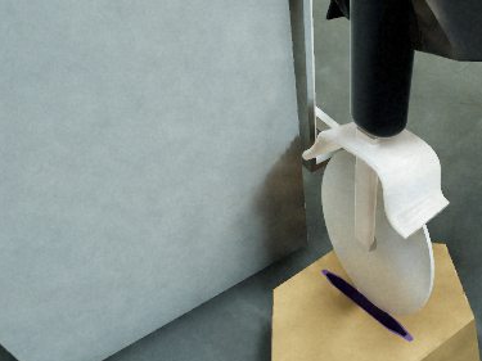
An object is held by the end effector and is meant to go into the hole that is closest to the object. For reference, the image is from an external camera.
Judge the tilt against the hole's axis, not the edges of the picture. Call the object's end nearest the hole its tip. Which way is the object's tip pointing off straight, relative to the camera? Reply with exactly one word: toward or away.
away
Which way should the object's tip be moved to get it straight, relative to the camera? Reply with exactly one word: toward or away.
toward
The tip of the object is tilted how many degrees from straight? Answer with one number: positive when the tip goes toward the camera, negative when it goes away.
-4.1°
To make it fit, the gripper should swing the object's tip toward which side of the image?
Right
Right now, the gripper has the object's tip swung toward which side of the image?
Left
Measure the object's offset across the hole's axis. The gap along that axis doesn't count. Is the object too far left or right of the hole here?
right
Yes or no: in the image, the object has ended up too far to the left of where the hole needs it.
No
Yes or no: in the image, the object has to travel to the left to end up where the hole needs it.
Yes
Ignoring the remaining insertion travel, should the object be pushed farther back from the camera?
Yes.
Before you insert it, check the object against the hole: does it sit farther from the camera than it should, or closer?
Closer
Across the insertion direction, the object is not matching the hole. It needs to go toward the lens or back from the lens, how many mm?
Back from the lens, 1.4 mm.
